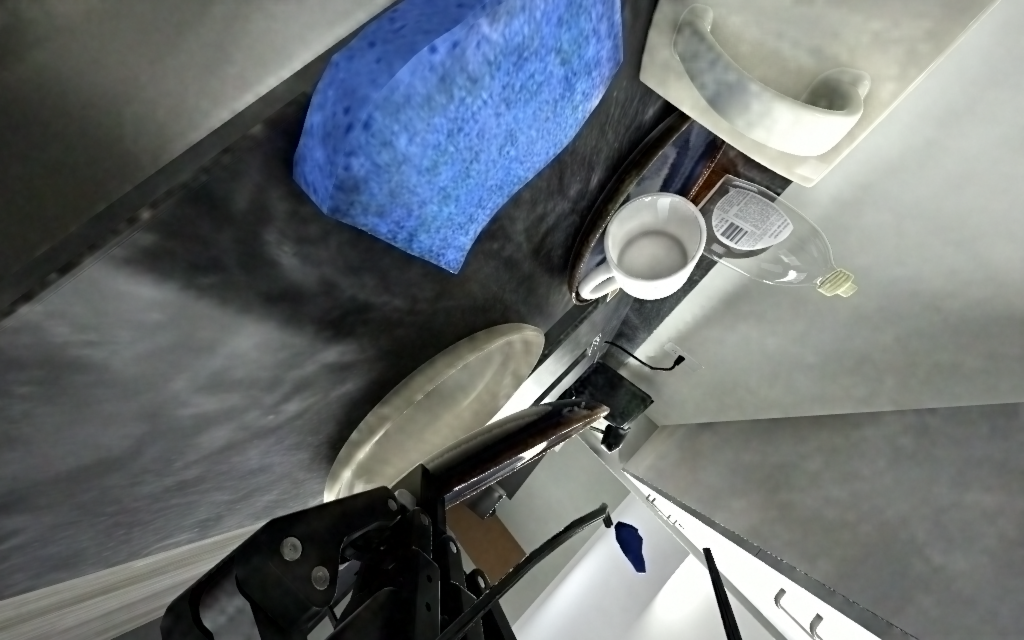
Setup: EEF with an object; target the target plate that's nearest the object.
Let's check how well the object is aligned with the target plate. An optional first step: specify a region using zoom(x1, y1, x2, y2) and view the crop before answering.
zoom(90, 180, 550, 640)
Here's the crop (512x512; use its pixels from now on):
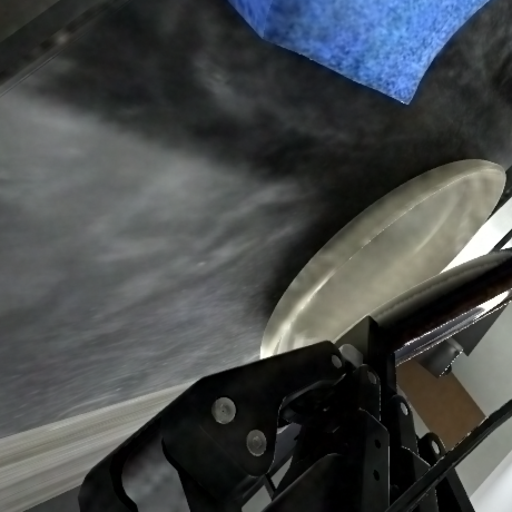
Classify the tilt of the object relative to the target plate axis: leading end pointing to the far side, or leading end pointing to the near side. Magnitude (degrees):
0.8° to the far side
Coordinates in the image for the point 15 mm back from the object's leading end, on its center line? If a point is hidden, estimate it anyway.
[442, 316]
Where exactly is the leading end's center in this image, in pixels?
[434, 297]
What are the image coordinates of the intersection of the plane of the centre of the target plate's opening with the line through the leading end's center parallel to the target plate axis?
[410, 268]
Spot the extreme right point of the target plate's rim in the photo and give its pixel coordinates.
[503, 186]
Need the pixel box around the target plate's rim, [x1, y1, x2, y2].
[271, 170, 503, 378]
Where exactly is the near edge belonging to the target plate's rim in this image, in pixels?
[379, 233]
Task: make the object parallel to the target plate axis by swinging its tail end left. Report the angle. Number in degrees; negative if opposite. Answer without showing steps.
-16.1
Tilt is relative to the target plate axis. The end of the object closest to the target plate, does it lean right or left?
It leans right.
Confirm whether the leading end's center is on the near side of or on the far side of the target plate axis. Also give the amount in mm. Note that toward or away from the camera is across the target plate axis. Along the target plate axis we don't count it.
Unclear from this view: probably between 10 mm to the near side and 7 mm to the far side. I'd look again from closer, or from another side.
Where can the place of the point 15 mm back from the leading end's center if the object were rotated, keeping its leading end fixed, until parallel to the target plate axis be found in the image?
[447, 312]
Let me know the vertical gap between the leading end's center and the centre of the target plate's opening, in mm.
30
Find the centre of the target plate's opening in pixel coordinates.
[409, 269]
